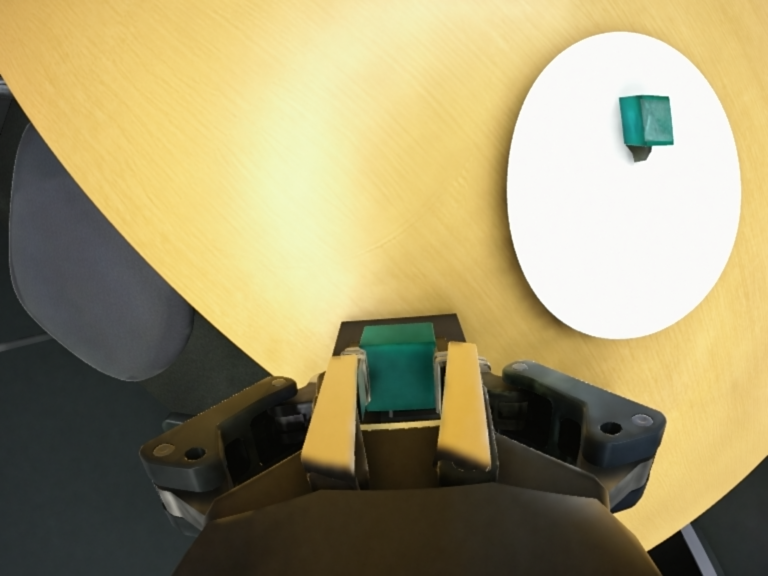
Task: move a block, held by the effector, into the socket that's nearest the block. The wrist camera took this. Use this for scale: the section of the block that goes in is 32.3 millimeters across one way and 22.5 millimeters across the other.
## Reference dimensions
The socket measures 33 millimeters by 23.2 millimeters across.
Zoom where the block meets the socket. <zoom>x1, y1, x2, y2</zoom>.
<zoom>300, 290, 470, 460</zoom>
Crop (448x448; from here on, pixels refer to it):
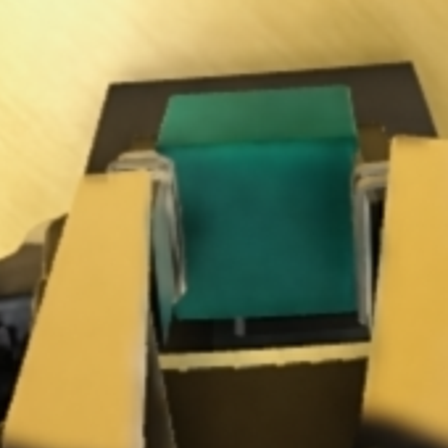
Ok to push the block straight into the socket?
No. Tilt the block's rear end 7° to the near side, pivoting on its leading end. Move the block 10 mm right and 2 mm to the far side. Then push it straight in.
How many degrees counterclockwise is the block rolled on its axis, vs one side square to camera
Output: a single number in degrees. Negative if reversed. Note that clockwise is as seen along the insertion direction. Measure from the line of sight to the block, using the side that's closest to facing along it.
-3
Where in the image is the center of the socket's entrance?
(324, 288)
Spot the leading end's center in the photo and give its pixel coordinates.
(269, 282)
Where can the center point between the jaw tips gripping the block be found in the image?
(259, 183)
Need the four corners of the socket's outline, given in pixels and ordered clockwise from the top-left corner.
(236, 255), (403, 243), (421, 322), (235, 336)
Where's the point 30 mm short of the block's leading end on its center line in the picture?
(257, 135)
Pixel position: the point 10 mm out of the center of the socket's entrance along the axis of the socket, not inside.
(322, 246)
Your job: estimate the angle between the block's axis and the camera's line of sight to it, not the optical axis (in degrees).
56°
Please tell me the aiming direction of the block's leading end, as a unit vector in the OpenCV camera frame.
[0.09, 0.96, 0.27]
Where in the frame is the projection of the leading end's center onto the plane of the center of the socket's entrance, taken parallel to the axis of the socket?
(270, 298)
